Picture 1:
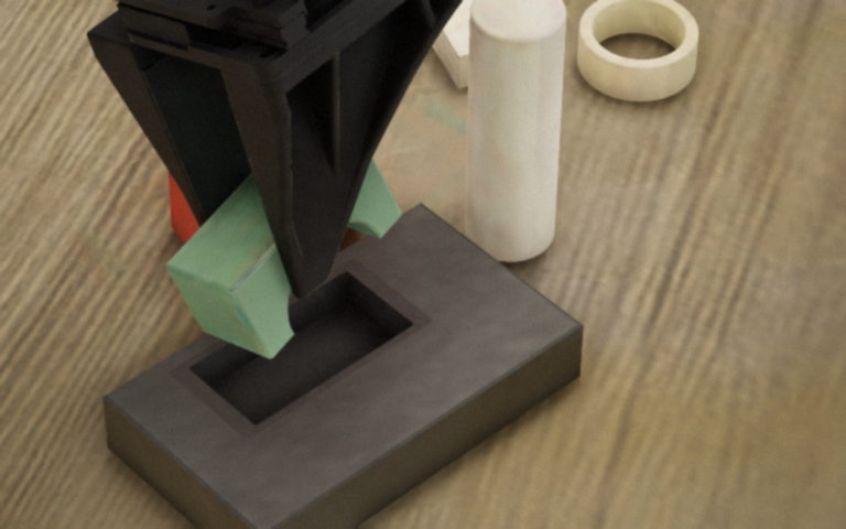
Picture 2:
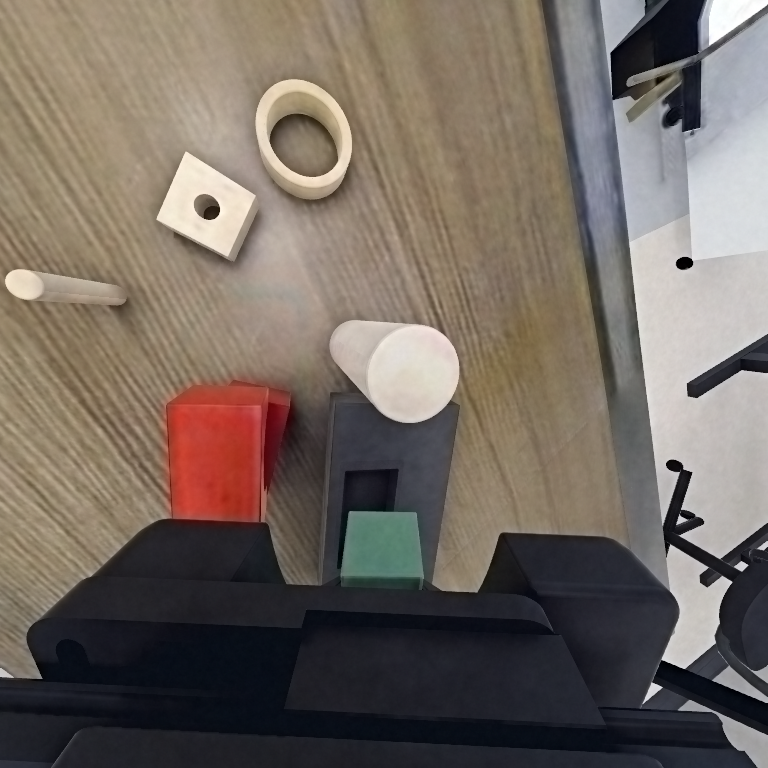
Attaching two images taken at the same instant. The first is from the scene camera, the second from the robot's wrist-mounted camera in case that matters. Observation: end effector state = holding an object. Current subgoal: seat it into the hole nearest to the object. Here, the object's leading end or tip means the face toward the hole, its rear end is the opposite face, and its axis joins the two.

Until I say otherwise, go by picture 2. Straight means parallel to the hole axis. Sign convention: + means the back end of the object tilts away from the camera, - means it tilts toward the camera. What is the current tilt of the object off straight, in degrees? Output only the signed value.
+9

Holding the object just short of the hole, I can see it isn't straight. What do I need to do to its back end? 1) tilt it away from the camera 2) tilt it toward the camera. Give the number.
2

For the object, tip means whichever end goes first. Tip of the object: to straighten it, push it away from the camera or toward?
Away

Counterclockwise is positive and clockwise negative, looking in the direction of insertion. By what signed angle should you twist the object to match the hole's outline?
-7°

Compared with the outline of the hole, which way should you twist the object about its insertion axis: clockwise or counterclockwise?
Twist it clockwise.

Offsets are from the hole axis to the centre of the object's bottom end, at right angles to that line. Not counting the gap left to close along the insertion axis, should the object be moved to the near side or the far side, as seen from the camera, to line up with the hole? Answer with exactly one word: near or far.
far

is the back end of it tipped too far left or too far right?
left

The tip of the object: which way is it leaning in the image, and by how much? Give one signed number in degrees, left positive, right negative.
-19°

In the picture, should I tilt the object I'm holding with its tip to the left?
Yes
